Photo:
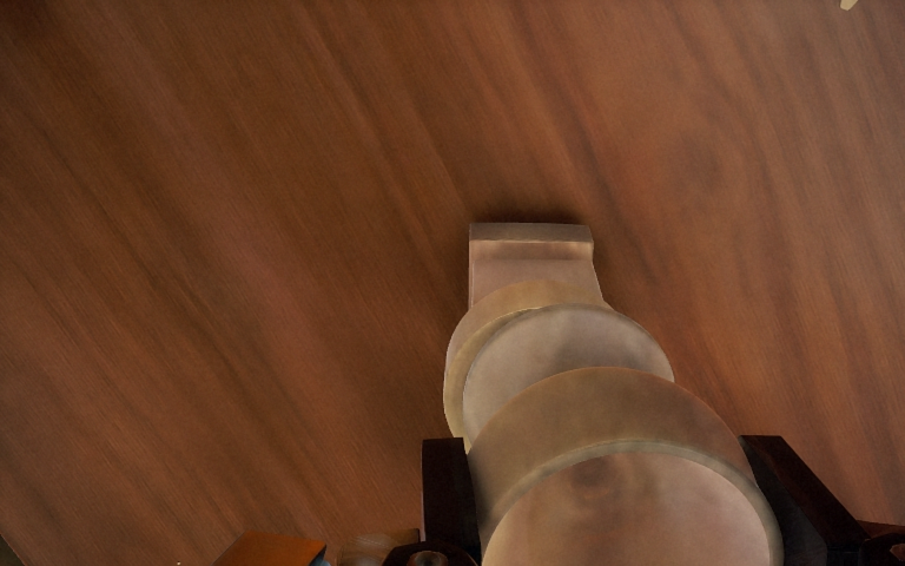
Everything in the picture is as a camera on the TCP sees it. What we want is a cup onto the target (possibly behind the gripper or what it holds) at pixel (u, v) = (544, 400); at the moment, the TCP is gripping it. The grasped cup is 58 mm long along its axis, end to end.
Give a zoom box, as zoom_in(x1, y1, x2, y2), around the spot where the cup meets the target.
zoom_in(380, 116, 830, 566)
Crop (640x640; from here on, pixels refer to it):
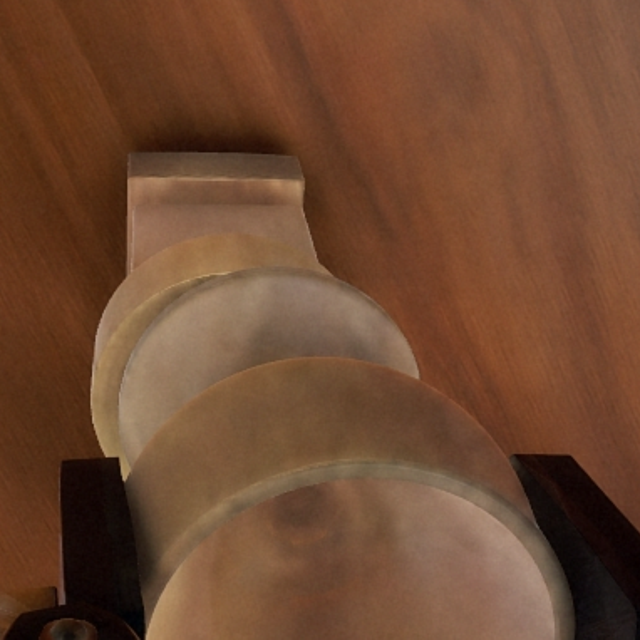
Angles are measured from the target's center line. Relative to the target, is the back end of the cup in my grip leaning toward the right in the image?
Yes
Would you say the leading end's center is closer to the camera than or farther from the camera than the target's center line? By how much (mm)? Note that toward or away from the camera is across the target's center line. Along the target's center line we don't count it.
0.9 mm closer
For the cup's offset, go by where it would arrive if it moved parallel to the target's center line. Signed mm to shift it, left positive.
4.5 mm
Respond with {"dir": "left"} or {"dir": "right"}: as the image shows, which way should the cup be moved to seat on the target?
{"dir": "left"}
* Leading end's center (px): [266, 400]
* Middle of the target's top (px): [234, 404]
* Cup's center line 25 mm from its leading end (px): [297, 494]
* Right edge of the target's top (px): [380, 385]
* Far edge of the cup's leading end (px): [284, 527]
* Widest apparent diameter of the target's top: 289 px
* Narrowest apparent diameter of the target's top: 254 px
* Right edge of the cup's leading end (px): [414, 376]
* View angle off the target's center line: 29°
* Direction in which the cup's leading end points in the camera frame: [-0.04, -0.35, 0.93]
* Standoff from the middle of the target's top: 1.7 mm
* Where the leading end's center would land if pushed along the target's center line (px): [265, 395]
